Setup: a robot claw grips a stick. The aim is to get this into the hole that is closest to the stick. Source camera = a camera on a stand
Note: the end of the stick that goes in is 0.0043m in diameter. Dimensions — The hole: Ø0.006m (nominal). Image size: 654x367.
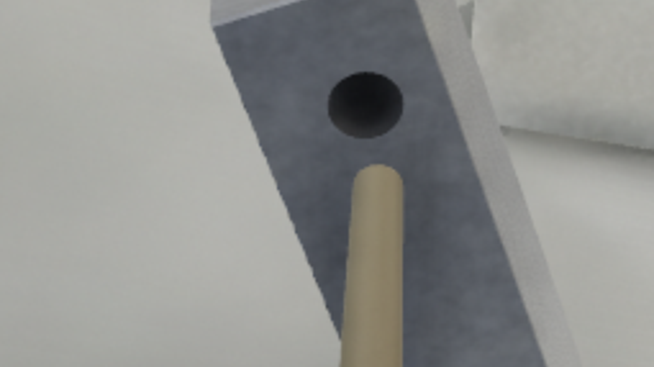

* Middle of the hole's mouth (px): (365, 105)
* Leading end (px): (378, 183)
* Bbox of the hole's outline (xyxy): [327, 72, 403, 138]
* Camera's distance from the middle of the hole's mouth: 17.5 cm
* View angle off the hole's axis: 26 degrees
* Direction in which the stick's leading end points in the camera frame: [-0.17, -0.51, 0.85]
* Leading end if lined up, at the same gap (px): (370, 165)
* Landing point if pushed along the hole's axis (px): (373, 122)
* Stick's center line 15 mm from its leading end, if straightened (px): (386, 284)

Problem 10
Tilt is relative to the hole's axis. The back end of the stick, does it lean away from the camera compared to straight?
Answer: Yes

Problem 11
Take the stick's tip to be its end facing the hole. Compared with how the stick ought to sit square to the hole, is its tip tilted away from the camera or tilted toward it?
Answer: Toward it

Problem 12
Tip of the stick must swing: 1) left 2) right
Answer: 1

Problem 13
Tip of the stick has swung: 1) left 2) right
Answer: 2

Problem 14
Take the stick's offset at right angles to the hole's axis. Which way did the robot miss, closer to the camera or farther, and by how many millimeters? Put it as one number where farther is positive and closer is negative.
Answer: +2 mm
